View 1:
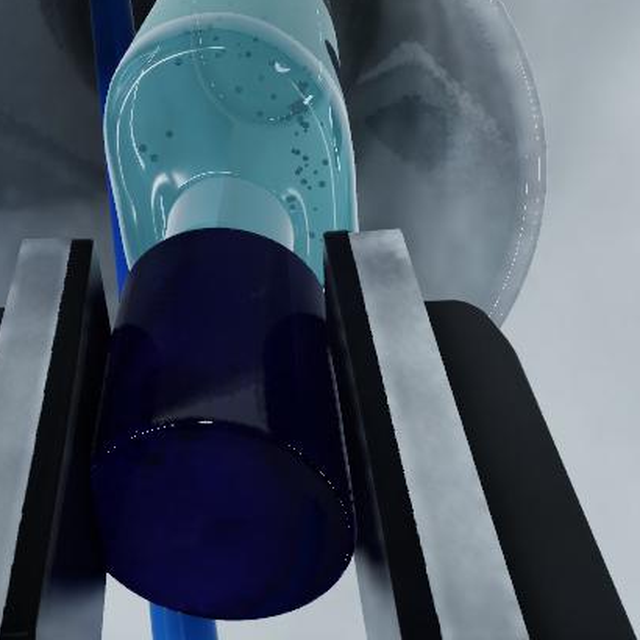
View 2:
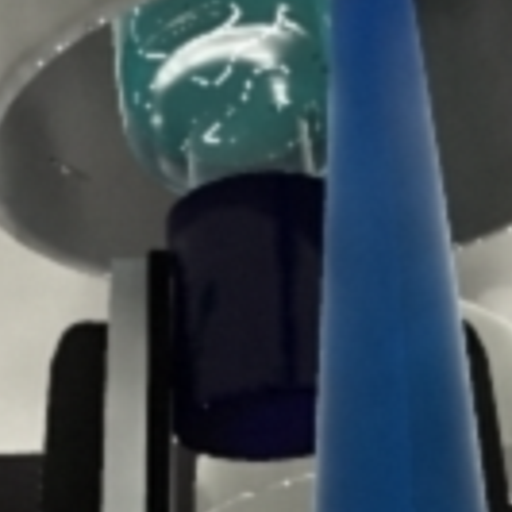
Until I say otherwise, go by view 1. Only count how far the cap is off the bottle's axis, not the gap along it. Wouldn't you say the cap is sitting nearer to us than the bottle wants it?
No

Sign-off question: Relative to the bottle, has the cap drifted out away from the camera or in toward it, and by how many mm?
Out away from the camera, 1.9 mm

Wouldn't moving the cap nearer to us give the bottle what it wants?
Yes

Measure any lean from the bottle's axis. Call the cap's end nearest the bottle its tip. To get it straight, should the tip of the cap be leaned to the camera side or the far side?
Lean it 4° to the far side.

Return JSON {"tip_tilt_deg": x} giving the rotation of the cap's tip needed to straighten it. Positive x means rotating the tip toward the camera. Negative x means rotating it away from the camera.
{"tip_tilt_deg": -4}

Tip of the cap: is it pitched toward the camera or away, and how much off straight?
Toward, 4°

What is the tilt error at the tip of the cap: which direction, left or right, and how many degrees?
Left, 4°

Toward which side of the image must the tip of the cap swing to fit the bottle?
Right

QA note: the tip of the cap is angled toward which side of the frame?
Left
